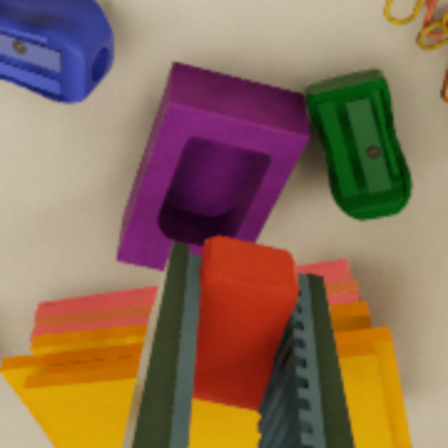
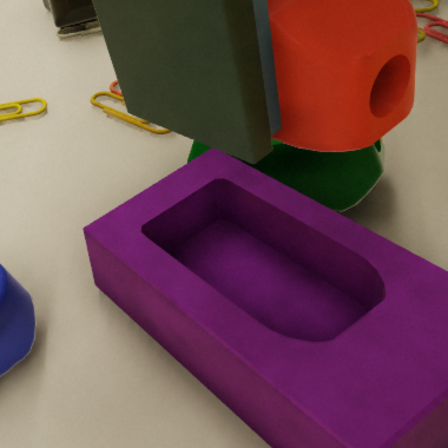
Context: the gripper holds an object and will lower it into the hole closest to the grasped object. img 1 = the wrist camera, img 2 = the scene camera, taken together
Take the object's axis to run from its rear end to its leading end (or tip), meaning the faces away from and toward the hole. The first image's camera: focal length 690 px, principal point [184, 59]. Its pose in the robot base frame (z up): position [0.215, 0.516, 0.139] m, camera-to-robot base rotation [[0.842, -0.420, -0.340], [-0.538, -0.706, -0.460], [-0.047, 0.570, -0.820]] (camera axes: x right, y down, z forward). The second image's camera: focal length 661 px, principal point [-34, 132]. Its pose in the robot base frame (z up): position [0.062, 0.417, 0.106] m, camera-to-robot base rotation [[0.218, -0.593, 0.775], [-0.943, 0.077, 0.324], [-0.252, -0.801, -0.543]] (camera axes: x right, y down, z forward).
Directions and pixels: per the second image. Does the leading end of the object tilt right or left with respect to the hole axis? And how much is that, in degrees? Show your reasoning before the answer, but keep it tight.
Leading end at [271, 93]
10 mm back along its center line: [266, 34]
If it were straight, that would be at [271, 33]
The difference has a component of 4.9 px left
At about 7.87 px/mm, that's 4.9 / 7.87 = 0.6 mm
Its rear end leans asin(0.6 / 10) = 3° that way, so its leading end points right
Answer: Right, 3°

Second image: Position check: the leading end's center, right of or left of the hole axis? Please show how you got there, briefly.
Leading end at [271, 93], hole at [257, 252]
Gap along the axis ≈ 29.1 mm
Pushed straight in, it lands at [271, 234]
Its miss has a component of 14.4 px right
Scale that way ≈ 6.46 px/mm
Offset = 14.4 / 6.46 = 2.2 mm
Answer: Right

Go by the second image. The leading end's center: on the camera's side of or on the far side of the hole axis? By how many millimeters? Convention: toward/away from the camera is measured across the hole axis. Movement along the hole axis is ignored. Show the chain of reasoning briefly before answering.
The second image: leading end at [271, 93], hole at [257, 252]
The first image: leading end at [230, 297], hole at [209, 197]
Let g be the gap along the axis, d the offset away from the second image's camera, and s the offset to the right in the second image
s ≈ 2.2 mm
In the second image it looks 23.3 mm out along the axis: 0.69 g + 0.72 d - 0.01 s = 23.3
In the first image it looks 21.0 mm out along the axis: 0.72 g - 0.3 d + 0.62 s = 21.0
Solving: g = 29.1 mm, d = 4.5 mm
Answer: Far side, 4.5 mm

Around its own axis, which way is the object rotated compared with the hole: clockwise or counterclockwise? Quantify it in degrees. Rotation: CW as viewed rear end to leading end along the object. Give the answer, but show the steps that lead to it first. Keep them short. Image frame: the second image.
Across its leading end, its midline runs from [182, 65] to [389, 131]
Matched to the hole, that would run from [186, 62] to [384, 134]
So it's rolled about 3° counterclockwise
Answer: Counterclockwise, 3°
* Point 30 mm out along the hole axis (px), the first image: [207, 300]
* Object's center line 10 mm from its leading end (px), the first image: [229, 337]
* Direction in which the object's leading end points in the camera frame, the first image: [0.07, -0.52, 0.85]
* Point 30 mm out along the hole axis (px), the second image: [254, 106]
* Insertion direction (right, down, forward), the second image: [0.25, 0.80, 0.54]
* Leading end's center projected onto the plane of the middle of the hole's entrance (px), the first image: [229, 198]
